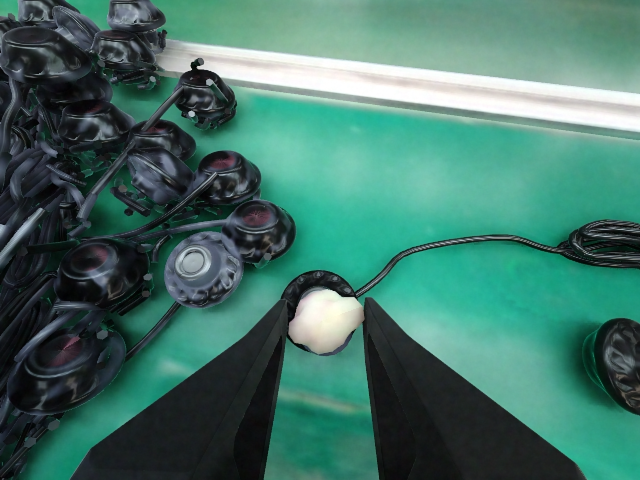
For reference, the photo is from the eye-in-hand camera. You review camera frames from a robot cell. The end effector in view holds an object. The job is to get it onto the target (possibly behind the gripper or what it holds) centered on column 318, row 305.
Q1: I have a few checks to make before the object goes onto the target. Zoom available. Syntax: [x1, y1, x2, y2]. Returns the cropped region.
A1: [240, 240, 380, 380]
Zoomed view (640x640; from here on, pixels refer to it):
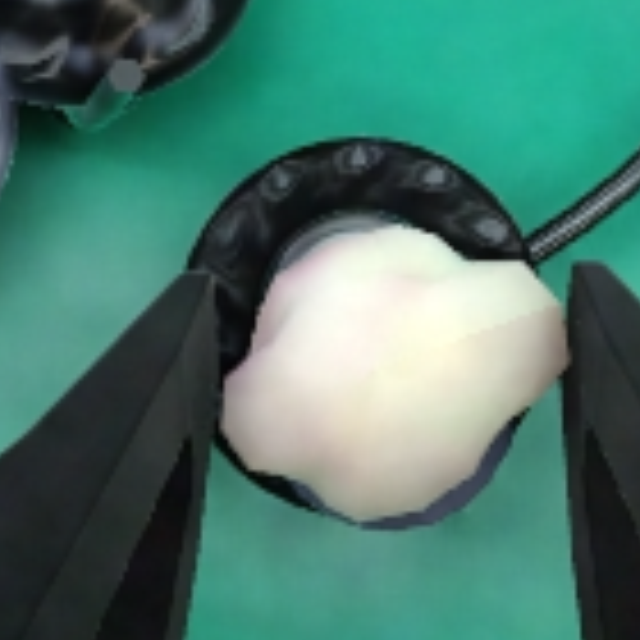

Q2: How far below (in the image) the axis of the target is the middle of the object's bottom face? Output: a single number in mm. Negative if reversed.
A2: 9
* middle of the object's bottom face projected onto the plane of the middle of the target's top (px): (388, 393)
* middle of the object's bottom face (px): (388, 391)
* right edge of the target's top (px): (450, 301)
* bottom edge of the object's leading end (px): (389, 533)
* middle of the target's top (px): (357, 301)

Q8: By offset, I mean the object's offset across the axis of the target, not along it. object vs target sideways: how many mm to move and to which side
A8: 3 mm, left

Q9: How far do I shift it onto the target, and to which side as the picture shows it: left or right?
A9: 3 mm to the left
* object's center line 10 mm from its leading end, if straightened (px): (387, 384)

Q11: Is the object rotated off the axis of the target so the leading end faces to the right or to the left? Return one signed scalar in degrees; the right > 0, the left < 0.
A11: 0
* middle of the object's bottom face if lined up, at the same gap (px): (356, 299)
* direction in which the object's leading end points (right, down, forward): [0.02, 0.38, 0.93]
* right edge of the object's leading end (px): (517, 391)
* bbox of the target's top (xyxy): [265, 210, 449, 398]
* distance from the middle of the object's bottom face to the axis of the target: 9 mm
